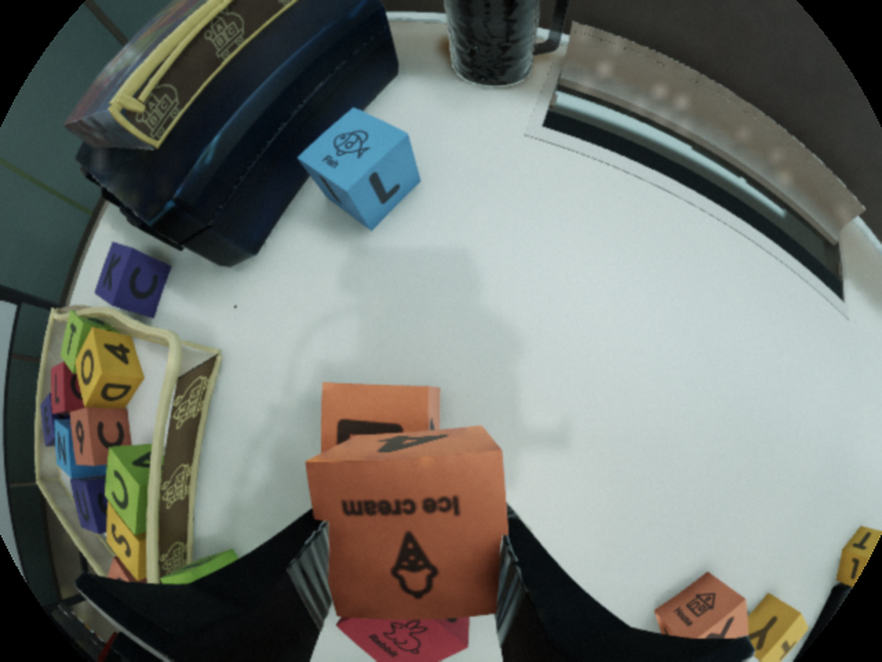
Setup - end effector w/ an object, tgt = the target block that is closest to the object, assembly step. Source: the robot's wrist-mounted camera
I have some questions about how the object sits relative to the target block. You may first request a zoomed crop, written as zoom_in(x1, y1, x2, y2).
zoom_in(210, 232, 640, 662)
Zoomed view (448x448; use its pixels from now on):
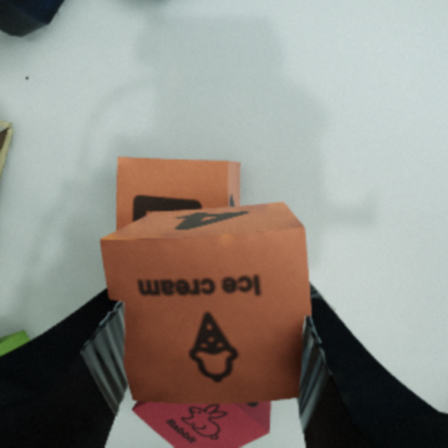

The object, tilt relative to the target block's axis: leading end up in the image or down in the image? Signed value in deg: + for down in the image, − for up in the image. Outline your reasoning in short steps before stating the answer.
Leading end at (224, 270)
30 mm back along its center line: (216, 301)
If it were straight, that would be at (209, 299)
The difference has a component of 1.5 px down in the image
At about 3.01 px/mm, that's 1.5 / 3.01 = 0.5 mm
Its rear end leans asin(0.5 / 30) = 1° that way, so its leading end points up in the image
=> -1

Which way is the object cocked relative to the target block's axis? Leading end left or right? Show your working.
Leading end at (224, 270)
30 mm back along its center line: (216, 301)
If it were straight, that would be at (209, 299)
The difference has a component of 7.6 px right
At about 3.38 px/mm, that's 7.6 / 3.38 = 2.2 mm
Its rear end leans asin(2.2 / 30) = 4° that way, so its leading end points left
=> Left

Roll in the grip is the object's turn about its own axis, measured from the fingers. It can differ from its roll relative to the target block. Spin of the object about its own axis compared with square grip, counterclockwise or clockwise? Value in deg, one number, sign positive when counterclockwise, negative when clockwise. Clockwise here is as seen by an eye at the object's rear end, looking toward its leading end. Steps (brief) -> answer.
Across its leading end, its midline runs from (160, 273) to (290, 264)
Square in the fingers, that would run from (159, 265) to (290, 272)
So it's rolled about 8° counterclockwise
=> +8

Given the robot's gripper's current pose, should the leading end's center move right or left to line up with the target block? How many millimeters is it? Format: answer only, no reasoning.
25.1 mm left

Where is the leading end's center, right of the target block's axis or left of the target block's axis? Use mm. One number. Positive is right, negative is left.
+25.1

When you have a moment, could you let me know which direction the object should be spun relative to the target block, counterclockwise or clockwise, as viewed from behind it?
Clockwise

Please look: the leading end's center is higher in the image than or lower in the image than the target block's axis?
Lower

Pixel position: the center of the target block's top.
(168, 216)

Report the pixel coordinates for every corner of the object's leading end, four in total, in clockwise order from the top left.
(152, 211), (284, 201), (294, 321), (169, 328)

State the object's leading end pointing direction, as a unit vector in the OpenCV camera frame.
[0.02, 0.16, 0.99]

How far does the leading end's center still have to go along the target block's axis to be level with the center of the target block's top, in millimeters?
12.6 mm

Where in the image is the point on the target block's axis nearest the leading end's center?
(159, 221)

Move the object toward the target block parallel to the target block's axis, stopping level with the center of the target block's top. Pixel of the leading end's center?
(228, 262)
